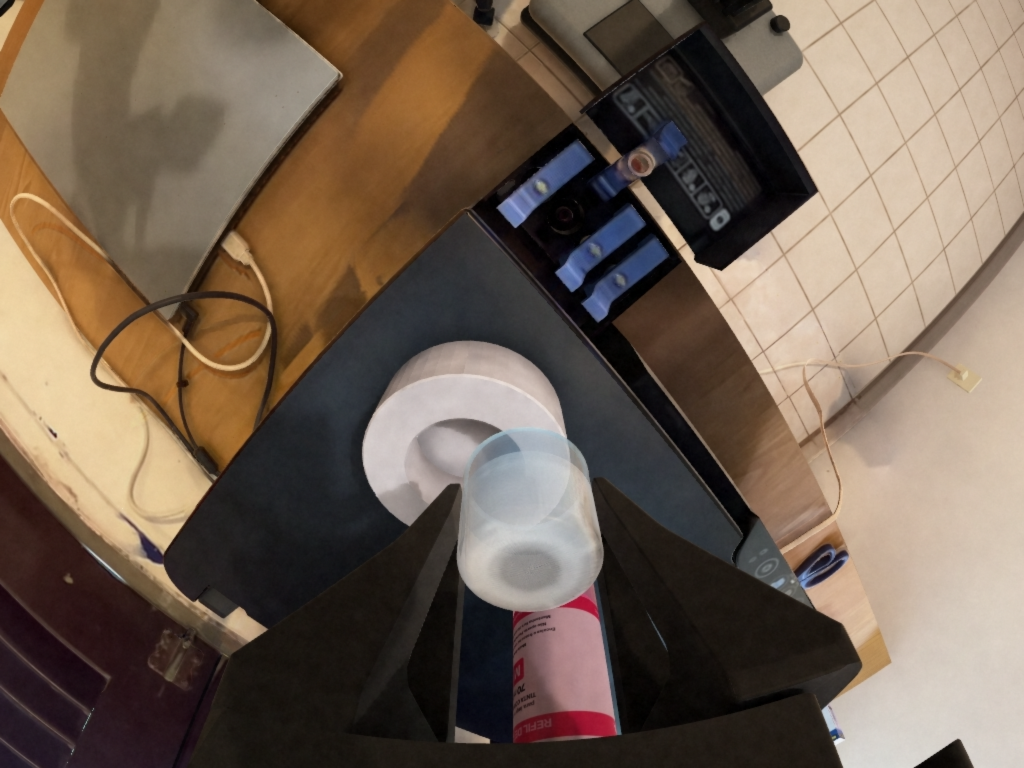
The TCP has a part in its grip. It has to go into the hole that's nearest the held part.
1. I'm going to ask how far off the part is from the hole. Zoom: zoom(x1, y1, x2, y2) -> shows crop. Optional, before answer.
zoom(340, 270, 700, 630)
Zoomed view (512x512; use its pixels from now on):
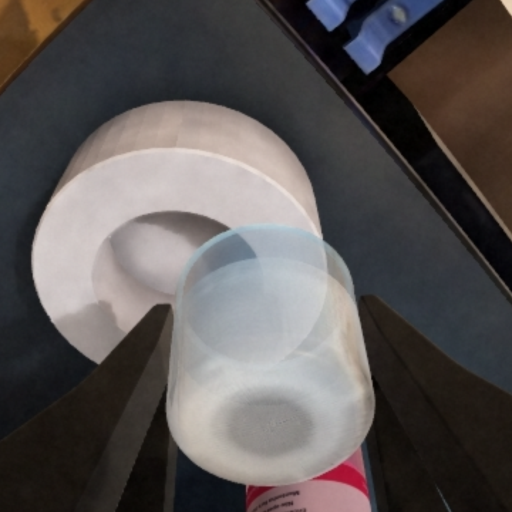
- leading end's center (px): (264, 301)
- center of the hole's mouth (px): (177, 285)
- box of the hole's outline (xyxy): [91, 211, 264, 349]
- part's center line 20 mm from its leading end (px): (268, 365)
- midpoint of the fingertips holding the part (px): (266, 326)
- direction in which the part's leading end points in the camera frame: [-0.01, -0.38, 0.93]

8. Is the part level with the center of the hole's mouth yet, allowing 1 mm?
no
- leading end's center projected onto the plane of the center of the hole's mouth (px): (262, 260)

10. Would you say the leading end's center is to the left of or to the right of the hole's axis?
right

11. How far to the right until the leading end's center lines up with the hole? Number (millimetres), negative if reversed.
-18.4

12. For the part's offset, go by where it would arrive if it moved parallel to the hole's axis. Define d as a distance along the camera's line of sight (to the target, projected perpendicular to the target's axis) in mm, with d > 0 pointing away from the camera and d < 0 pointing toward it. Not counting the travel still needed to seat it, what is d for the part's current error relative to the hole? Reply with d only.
-8.0

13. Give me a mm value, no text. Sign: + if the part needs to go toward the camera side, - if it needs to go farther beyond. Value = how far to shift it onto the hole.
-8.0

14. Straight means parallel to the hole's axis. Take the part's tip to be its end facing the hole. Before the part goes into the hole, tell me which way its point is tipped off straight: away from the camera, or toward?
Away

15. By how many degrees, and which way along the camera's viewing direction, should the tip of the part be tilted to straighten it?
3.9° toward the camera
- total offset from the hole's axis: 20.1 mm
